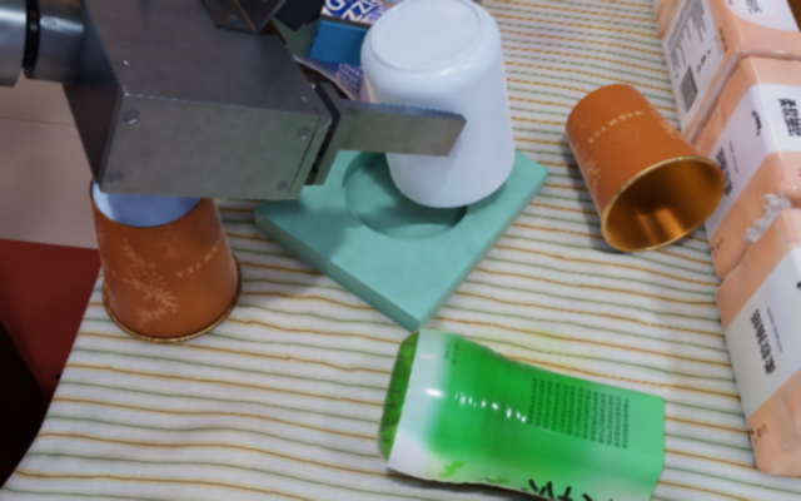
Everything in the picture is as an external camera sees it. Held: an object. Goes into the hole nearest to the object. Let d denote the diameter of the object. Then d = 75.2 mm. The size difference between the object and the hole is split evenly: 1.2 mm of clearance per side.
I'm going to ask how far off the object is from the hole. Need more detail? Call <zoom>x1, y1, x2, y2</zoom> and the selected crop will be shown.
<zoom>320, 0, 630, 310</zoom>
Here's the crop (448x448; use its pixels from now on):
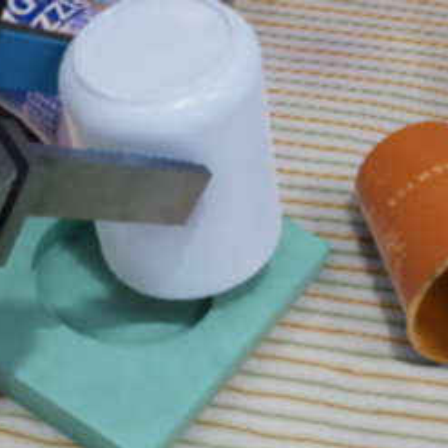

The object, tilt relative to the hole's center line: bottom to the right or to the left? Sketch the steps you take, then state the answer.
Bottom at (190, 230)
50 mm back along its center line: (173, 142)
If it were straight, that would be at (210, 140)
The difference has a component of 35.9 px to the left
At about 2.63 px/mm, that's 35.9 / 2.63 = 13.7 mm
Its rear end leans asin(13.7 / 50) = 16° that way, so its bottom points to the right
Answer: Right

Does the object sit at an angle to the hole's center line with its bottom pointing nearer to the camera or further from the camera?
Further

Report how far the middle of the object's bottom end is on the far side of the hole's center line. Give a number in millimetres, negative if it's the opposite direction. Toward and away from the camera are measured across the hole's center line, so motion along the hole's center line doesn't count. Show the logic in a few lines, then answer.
Bottom at (190, 230), hole at (125, 271)
Gap along the axis ≈ 10.8 mm
Pushed straight in, it lands at (187, 247)
Its miss has a component of 34.2 px further from the camera
Scale that way ≈ 1.78 px/mm
Offset = 34.2 / 1.78 = 19.2 mm
Answer: 19.2
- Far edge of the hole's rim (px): (139, 205)
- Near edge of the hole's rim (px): (110, 343)
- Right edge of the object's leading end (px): (281, 229)
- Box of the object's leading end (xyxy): [102, 165, 281, 300]
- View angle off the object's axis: 43°
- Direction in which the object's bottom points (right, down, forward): [0.19, 0.58, 0.79]
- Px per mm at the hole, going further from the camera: 1.8
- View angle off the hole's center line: 41°
